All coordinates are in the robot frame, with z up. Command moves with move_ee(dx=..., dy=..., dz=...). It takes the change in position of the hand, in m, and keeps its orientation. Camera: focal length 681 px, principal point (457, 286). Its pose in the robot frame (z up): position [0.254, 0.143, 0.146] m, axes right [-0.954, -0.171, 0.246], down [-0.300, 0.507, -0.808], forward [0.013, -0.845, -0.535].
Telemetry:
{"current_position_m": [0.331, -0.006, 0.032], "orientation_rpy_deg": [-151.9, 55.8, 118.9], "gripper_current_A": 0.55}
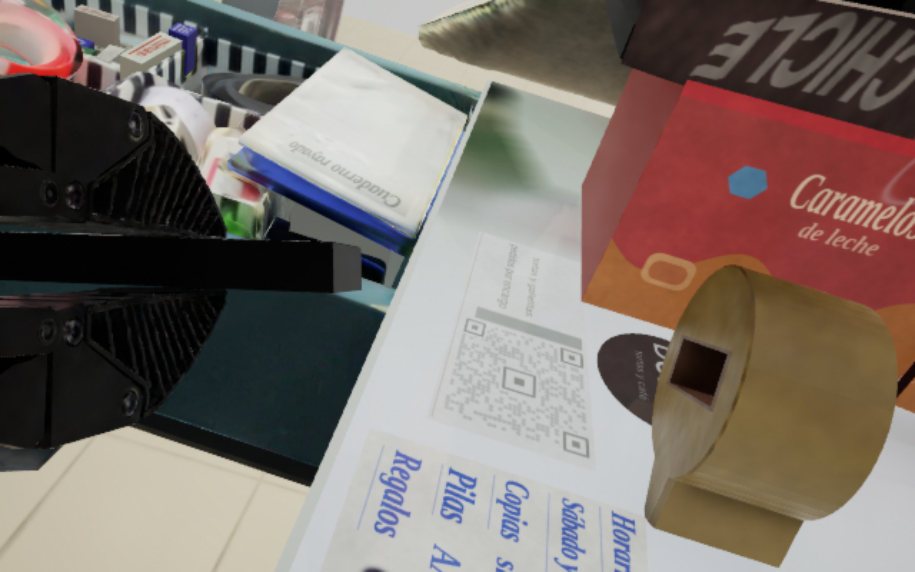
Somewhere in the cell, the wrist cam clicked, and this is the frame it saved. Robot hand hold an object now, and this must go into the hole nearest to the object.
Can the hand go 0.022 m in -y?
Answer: move_ee(dx=0.000, dy=-0.022, dz=0.000)

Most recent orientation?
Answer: [-151.9, 55.8, 118.9]

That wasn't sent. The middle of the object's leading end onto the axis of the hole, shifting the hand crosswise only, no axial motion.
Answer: move_ee(dx=0.000, dy=-0.002, dz=0.001)
